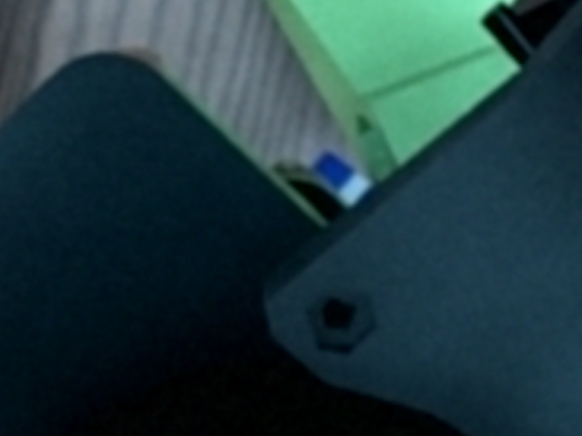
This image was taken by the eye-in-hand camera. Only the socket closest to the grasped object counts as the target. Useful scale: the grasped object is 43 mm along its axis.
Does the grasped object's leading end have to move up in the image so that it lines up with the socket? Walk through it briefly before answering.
Leading end at (353, 175), socket at (374, 151)
Gap along the axis ≈ 5.4 mm
Pushed straight in, it lands at (374, 166)
Its miss has a component of 13.5 px down in the image
Scale that way ≈ 4.36 px/mm
Offset = 13.5 / 4.36 = 3.1 mm
Final answer: yes
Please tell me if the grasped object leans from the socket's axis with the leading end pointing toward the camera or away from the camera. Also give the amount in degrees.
toward, 4°
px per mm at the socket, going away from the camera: 1.1
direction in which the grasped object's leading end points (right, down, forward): [0.65, -0.74, 0.17]
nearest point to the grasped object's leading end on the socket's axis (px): (352, 160)
